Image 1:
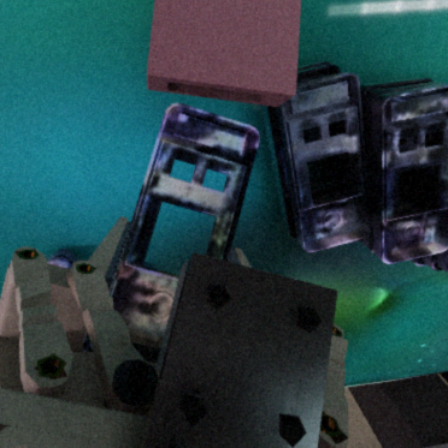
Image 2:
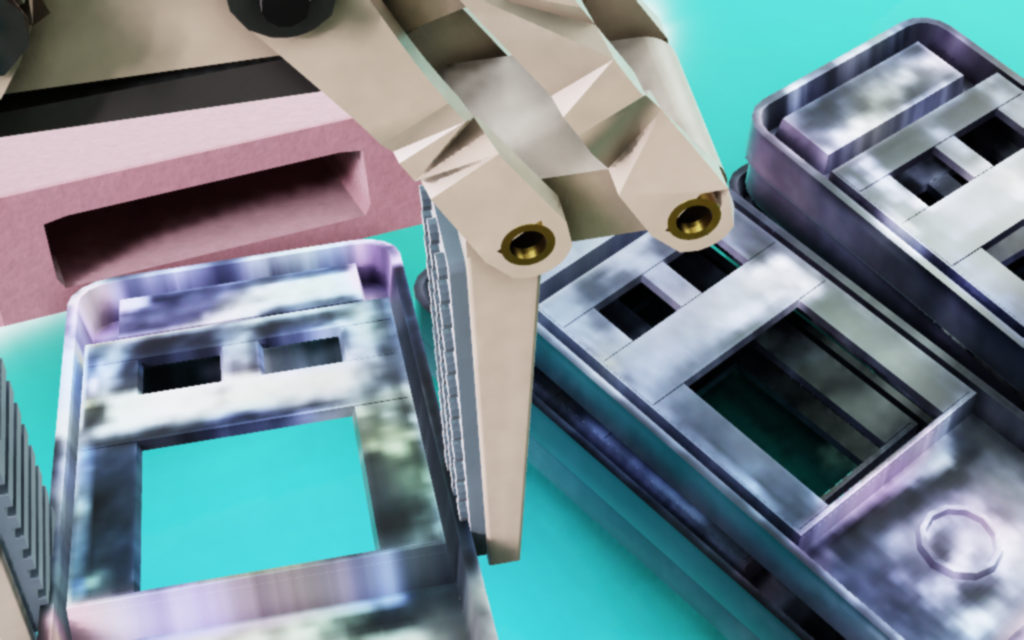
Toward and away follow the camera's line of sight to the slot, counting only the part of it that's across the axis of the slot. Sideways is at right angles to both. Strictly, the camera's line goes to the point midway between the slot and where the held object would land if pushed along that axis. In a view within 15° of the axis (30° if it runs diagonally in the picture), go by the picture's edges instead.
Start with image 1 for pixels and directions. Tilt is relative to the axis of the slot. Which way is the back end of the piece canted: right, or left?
It's canted left.
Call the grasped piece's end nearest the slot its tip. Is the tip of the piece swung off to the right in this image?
Yes.
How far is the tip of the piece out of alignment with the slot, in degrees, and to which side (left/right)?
11 degrees, right
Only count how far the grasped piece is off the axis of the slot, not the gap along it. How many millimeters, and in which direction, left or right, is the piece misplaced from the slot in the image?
1 mm, left
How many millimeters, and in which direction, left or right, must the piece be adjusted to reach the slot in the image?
1 mm, right
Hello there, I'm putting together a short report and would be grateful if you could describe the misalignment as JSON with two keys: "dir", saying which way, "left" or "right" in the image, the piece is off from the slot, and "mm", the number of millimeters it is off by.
{"dir": "left", "mm": 1}
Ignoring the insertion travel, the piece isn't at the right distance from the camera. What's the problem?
It's too far from the camera.
